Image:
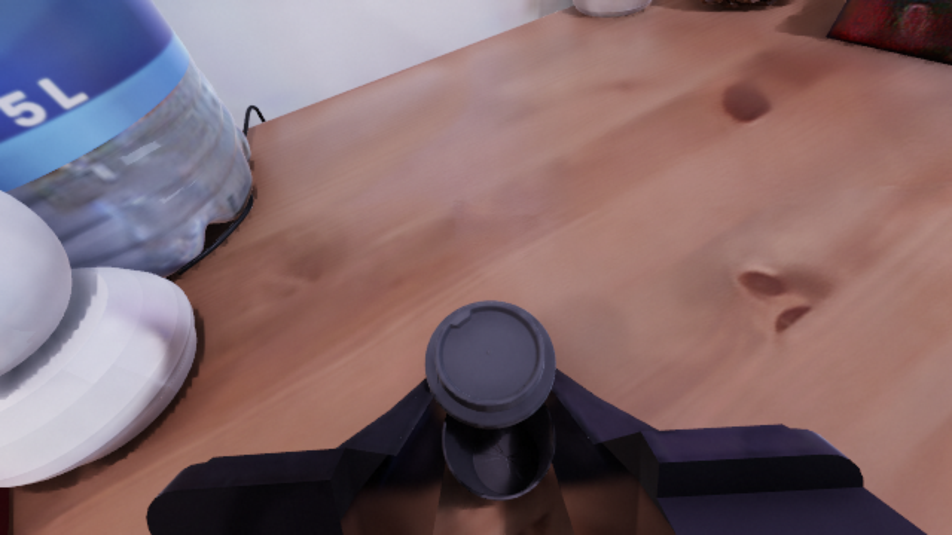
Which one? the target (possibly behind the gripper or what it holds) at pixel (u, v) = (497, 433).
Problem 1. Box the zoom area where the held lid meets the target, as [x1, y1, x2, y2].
[310, 175, 670, 535]
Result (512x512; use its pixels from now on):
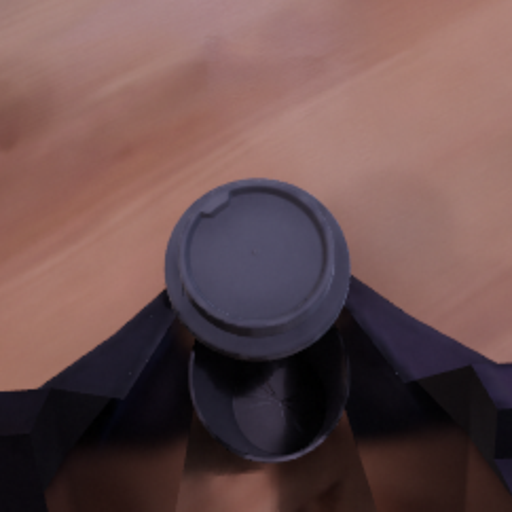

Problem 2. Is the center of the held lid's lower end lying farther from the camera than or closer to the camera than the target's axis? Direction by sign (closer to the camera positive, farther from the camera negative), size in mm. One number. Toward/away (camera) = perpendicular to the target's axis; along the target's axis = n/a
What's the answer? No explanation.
-17.6

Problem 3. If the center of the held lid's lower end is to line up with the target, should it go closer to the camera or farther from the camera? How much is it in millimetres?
17.6 mm closer

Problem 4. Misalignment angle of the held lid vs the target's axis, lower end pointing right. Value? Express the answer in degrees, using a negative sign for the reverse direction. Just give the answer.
-3

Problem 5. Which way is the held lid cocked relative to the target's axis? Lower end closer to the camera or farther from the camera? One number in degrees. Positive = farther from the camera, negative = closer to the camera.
+2
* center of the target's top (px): (267, 367)
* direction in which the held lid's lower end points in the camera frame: [0.06, 0.58, 0.82]
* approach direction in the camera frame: [0.13, 0.59, 0.80]

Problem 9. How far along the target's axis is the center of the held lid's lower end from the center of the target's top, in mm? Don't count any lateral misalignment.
Unclear from nearly end-on: about 0 to 9 mm. A look from the side would help.
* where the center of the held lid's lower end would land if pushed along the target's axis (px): (259, 277)
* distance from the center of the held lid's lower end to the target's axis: 17.9 mm
